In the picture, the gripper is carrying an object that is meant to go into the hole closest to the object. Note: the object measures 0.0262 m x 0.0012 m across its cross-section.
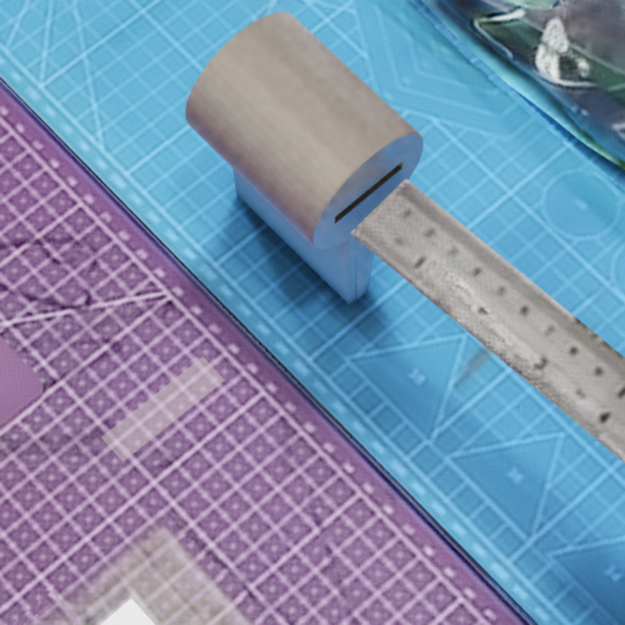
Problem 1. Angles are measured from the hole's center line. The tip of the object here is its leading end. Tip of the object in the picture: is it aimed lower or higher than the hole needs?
lower

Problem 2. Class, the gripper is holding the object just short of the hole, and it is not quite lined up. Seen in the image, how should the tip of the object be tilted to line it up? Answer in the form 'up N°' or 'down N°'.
up 4°

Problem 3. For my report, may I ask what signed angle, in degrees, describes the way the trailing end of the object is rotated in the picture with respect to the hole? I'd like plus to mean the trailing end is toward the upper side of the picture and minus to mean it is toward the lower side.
+4°

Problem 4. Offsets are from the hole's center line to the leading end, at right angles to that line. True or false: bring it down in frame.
False

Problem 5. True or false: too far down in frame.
True

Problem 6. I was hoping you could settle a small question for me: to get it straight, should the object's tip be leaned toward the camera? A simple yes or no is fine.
No

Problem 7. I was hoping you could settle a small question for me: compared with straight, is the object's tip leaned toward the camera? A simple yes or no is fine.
Yes

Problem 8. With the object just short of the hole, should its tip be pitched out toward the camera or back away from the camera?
Back away from the camera
